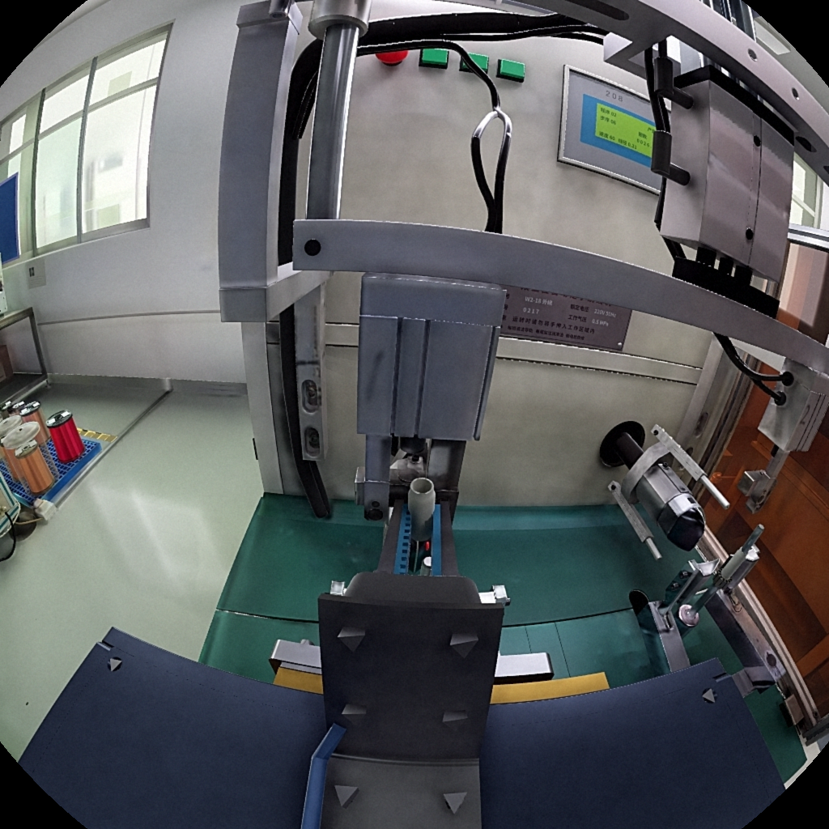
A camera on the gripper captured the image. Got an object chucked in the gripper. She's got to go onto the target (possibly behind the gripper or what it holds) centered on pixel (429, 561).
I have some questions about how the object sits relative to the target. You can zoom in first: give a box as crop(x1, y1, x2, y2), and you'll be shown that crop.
crop(340, 470, 450, 580)
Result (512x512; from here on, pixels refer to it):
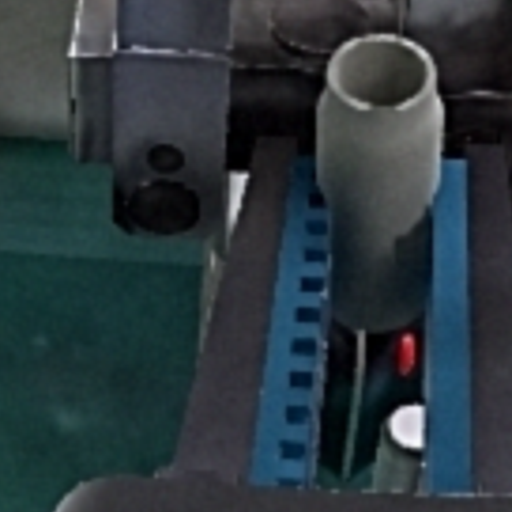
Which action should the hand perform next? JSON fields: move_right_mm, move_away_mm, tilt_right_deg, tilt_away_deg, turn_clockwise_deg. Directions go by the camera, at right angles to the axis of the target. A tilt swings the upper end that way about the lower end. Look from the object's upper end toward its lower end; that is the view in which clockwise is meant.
{"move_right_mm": 6.6, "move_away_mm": 0.4, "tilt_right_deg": 4, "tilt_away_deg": 6, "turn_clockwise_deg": 0}
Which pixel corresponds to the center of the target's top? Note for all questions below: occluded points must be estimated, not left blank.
(417, 426)
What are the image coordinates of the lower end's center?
(374, 290)
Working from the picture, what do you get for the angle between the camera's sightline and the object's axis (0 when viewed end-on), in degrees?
37
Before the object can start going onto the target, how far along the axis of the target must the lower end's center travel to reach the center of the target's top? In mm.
20.5 mm
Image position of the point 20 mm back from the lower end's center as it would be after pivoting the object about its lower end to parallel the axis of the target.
(395, 139)
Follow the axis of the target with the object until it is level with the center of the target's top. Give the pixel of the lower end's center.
(355, 419)
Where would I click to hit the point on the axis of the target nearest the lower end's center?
(441, 297)
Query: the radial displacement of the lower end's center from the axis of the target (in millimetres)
6.6
